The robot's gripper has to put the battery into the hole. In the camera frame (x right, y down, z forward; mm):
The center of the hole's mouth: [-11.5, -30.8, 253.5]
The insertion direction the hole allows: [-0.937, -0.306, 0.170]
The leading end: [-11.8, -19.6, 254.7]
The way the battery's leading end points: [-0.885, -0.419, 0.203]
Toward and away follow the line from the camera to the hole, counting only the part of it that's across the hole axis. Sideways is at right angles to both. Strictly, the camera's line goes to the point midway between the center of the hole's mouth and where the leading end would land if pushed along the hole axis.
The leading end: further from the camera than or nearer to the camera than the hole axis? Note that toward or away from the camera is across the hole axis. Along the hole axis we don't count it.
Further
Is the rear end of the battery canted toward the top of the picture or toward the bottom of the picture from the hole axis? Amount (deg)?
Down, 7 degrees
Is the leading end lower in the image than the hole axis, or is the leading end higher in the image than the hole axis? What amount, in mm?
Lower, 11 mm
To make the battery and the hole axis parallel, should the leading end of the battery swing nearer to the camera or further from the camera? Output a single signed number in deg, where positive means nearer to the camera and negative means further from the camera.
3
